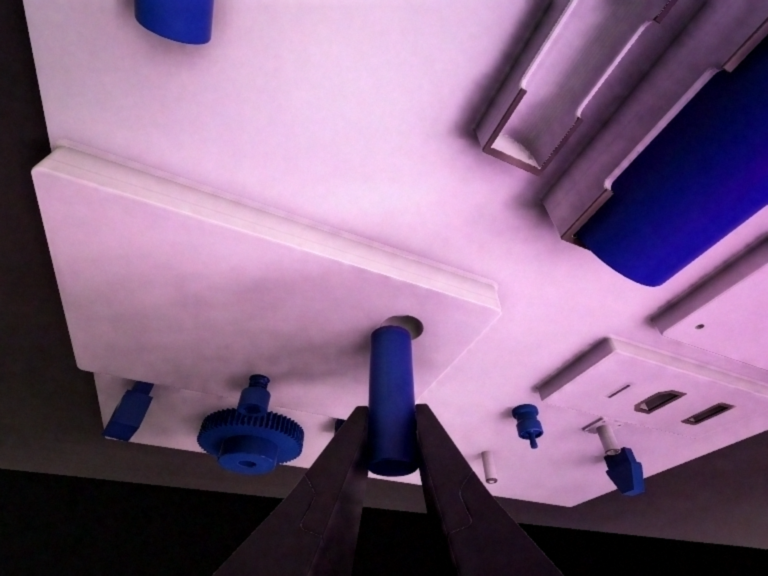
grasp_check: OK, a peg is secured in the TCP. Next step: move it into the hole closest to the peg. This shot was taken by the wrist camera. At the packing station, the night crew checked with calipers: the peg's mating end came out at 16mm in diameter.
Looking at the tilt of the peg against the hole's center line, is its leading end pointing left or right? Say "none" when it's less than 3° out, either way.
none

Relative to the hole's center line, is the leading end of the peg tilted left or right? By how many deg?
0°

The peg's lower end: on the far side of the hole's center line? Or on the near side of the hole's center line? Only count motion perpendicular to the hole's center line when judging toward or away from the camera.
Far side

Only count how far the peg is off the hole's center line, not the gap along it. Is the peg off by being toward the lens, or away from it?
Away from the lens, 3.3 mm.
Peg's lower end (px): (390, 336)
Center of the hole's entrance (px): (401, 329)
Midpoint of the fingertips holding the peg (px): (396, 411)
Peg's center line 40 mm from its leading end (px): (391, 438)
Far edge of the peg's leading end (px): (391, 348)
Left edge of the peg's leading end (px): (370, 337)
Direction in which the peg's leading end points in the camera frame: [0.00, -0.73, 0.68]
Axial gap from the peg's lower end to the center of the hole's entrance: 1.0 mm
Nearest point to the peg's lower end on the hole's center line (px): (401, 331)
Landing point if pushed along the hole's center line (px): (390, 334)
